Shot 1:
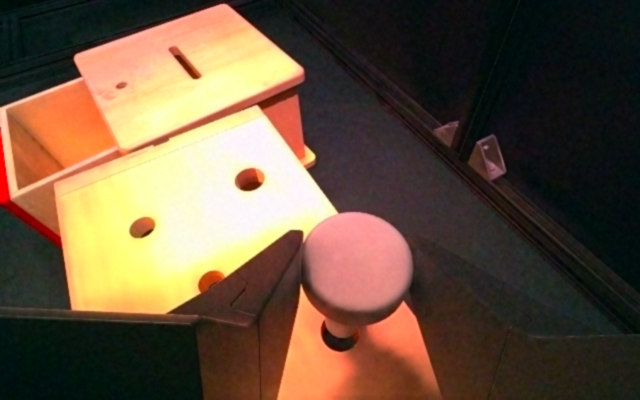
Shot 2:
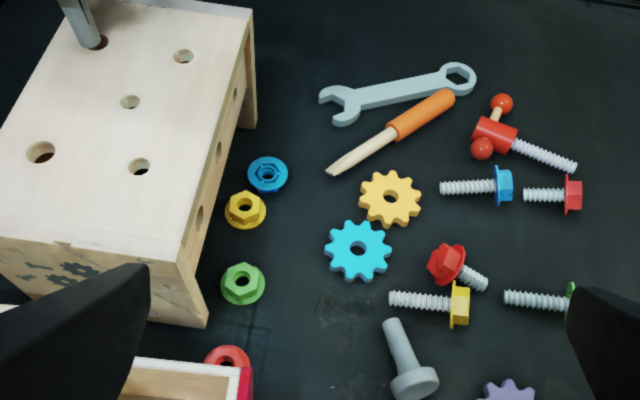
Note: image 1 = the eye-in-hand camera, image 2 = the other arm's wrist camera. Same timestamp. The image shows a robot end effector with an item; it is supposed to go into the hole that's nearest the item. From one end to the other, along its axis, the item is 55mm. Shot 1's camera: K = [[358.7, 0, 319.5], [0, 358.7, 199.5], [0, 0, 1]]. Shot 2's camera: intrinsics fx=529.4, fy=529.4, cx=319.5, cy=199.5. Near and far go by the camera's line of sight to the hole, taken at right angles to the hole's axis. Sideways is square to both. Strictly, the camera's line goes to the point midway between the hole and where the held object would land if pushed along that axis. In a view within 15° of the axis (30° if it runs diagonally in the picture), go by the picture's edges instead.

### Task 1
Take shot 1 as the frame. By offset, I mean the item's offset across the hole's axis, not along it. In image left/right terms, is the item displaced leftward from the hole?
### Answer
No
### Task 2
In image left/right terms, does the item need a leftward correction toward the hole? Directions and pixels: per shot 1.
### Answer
Yes
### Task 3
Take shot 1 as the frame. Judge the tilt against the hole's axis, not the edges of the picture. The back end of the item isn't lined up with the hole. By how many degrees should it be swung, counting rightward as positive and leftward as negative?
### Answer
-4.4°
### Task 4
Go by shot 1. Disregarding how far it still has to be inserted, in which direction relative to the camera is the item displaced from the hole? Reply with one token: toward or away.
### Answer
away
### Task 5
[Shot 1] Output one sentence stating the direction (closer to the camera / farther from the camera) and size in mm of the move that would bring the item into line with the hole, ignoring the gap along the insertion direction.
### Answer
Move it 3.5 mm closer to the camera.
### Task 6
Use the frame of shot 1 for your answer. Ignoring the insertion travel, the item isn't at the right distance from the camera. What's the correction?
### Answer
Bring it closer to the camera.
